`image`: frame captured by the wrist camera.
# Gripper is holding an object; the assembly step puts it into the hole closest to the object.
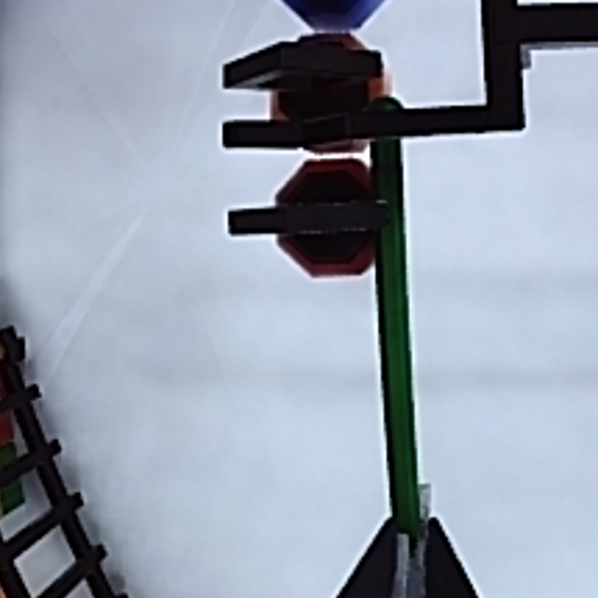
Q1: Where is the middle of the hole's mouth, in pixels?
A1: (301, 82)
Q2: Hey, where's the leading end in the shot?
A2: (384, 95)
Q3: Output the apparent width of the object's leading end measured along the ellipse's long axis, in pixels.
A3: 38 px
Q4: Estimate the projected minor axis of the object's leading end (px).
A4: 3 px
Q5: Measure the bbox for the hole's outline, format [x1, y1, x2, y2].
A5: [251, 73, 352, 89]
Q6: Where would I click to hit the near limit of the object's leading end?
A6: (385, 93)
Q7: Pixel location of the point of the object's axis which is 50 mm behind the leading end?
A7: (402, 470)
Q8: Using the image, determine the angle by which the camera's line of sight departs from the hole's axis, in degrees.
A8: 80°
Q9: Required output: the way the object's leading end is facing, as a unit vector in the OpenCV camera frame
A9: [-0.03, -1.00, -0.08]
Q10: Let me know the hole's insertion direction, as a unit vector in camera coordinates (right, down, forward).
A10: [-0.05, -1.00, -0.02]
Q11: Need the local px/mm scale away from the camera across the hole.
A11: 1.5
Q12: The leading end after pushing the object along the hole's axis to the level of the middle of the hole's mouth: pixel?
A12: (384, 90)
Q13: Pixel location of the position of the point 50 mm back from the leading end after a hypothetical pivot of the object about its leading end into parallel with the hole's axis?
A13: (407, 478)
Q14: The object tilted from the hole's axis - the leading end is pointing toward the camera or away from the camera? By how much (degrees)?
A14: Toward, 4°
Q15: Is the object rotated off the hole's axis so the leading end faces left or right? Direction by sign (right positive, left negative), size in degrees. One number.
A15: 0
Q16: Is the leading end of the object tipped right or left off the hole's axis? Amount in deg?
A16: 0°
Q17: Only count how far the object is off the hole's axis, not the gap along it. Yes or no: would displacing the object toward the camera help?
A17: Yes
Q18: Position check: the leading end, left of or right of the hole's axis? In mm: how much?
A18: Right, 10.0 mm
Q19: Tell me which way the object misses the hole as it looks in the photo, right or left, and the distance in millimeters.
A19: Right, 10.0 millimeters
